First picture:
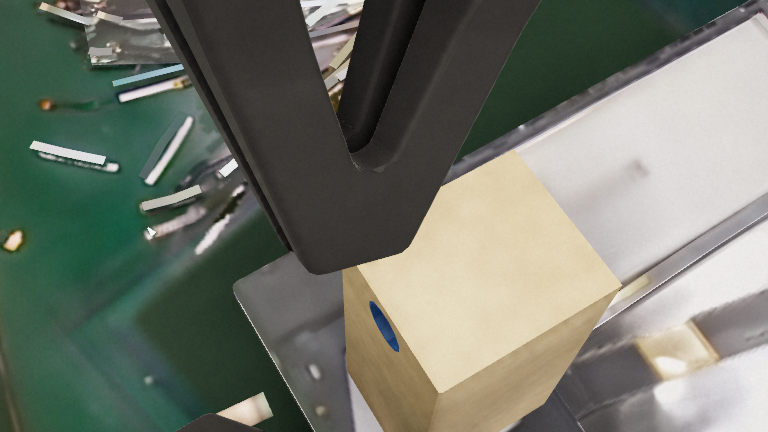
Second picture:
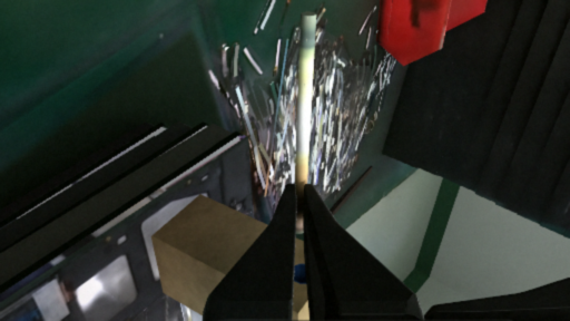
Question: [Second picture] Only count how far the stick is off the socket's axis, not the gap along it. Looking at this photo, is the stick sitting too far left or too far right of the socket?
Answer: It's sitting too far left.

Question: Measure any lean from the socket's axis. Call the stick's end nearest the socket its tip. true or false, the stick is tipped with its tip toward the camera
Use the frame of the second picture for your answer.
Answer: true
